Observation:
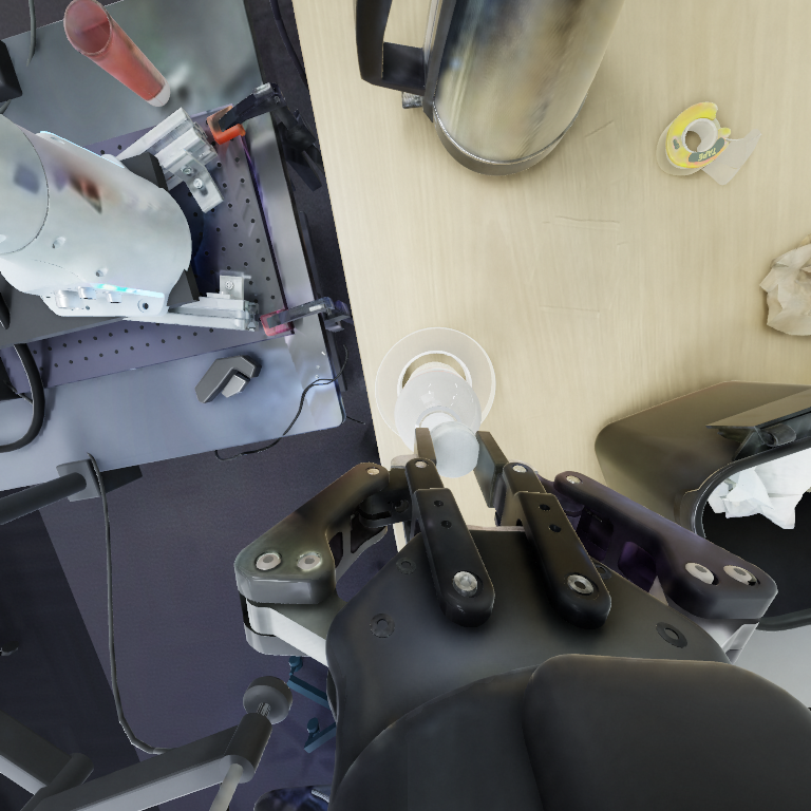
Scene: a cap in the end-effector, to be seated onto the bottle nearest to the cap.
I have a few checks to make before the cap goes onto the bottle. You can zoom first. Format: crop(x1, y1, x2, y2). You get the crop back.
crop(400, 390, 510, 500)
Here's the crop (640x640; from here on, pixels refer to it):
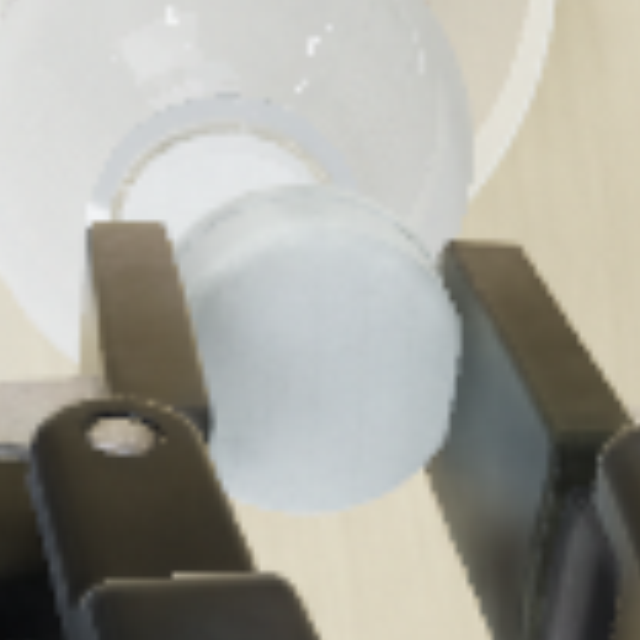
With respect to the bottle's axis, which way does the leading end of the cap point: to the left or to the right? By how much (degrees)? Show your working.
Leading end at (294, 327)
10 mm back along its center line: (311, 372)
If it were straight, that would be at (301, 363)
The difference has a component of 8.3 px to the right
At about 11.62 px/mm, that's 8.3 / 11.62 = 0.7 mm
Its tail end leans asin(0.7 / 10) = 4° that way, so its leading end points to the left
=> 4° left
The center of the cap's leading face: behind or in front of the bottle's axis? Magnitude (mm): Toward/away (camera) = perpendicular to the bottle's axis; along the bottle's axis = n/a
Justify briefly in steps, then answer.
Leading end at (294, 327), bottle at (228, 262)
Gap along the axis ≈ 12.9 mm
Pushed straight on, it lands at (286, 286)
Its miss has a component of 31.8 px away from the viewer
Scale that way ≈ 9.77 px/mm
Offset = 31.8 / 9.77 = 3.3 mm
=> 3.3 mm behind
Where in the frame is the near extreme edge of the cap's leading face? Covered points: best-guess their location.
(274, 184)
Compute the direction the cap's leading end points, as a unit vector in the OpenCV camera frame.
[-0.01, -0.27, 0.96]
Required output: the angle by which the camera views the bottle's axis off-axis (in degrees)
16
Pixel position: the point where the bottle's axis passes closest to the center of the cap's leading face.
(232, 301)
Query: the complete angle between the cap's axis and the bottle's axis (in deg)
7
